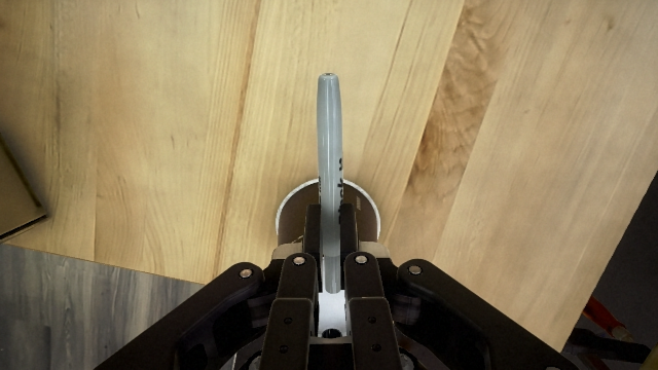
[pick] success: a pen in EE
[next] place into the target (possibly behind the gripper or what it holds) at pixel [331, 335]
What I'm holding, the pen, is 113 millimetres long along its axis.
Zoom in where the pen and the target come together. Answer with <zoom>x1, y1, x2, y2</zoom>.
<zoom>200, 180, 390, 370</zoom>
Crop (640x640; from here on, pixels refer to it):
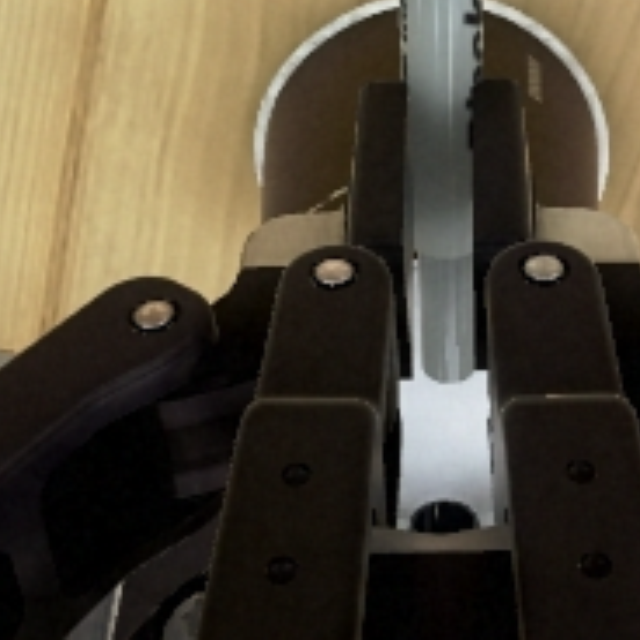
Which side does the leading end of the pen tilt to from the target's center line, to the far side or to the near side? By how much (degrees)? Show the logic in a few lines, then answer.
Leading end at (449, 362)
50 mm back along its center line: (443, 102)
If it were straight, that would be at (439, 72)
The difference has a component of 24.6 px to the near side
At about 2.54 px/mm, that's 24.6 / 2.54 = 9.7 mm
Its rear end leans asin(9.7 / 50) = 11° that way, so its leading end points to the far side
=> far side, 11°
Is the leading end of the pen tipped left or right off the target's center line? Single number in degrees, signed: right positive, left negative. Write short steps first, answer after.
Leading end at (449, 362)
50 mm back along its center line: (443, 102)
If it were straight, that would be at (439, 72)
The difference has a component of 2.6 px right
At about 6.95 px/mm, that's 2.6 / 6.95 = 0.4 mm
Its rear end leans asin(0.4 / 50) = 0° that way
=> 0
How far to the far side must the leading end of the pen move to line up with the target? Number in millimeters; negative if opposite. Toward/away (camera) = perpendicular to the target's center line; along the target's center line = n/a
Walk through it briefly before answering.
Leading end at (449, 362), target at (444, 523)
Gap along the axis ≈ 35.2 mm
Pushed straight in, it lands at (455, 540)
Its miss has a component of 17.7 px to the near side
Scale that way ≈ 4.15 px/mm
Offset = 17.7 / 4.15 = 4.3 mm
=> 4.3
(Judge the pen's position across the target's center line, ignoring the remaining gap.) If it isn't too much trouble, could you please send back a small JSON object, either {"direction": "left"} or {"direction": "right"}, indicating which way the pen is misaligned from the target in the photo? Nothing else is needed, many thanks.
{"direction": "right"}
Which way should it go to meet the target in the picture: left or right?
Left
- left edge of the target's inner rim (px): (413, 524)
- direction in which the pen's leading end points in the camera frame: [0.02, 0.87, 0.49]
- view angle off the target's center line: 49°
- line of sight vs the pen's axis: 45°
